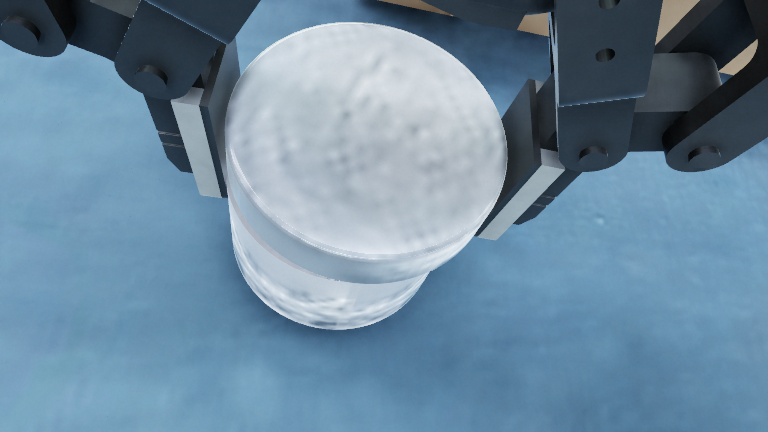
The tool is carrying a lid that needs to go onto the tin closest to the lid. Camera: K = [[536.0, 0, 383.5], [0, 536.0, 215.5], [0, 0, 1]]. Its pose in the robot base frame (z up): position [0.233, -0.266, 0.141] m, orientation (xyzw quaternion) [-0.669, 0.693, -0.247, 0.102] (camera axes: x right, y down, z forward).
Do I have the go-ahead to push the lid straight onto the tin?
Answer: No. Swing the lid's upper end 3 degrees farther from the camera, pivoting on its bottom. Shift the lid 2.3 mm left. Then push it straight on.

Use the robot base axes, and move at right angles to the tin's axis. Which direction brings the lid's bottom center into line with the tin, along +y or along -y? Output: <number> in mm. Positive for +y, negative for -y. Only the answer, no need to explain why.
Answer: 2.3

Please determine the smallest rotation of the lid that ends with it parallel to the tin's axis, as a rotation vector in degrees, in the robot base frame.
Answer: [1, 3, 0]

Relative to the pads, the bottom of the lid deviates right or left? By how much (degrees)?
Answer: 0 degrees

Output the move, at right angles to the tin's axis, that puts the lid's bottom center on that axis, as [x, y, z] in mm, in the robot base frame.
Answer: [0.6, 2.3, 0.0]

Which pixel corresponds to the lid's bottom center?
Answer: (364, 157)

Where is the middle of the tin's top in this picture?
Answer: (351, 169)

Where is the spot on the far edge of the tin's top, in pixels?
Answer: (374, 82)

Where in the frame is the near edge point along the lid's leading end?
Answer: (333, 280)

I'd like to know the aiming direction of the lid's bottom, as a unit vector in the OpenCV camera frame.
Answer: [-0.18, 0.43, 0.88]

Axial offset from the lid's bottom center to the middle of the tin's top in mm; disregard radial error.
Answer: 5.8 mm

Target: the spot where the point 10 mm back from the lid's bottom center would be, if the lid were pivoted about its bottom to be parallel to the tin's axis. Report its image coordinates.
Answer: (371, 131)

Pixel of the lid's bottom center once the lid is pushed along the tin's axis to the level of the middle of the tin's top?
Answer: (360, 171)
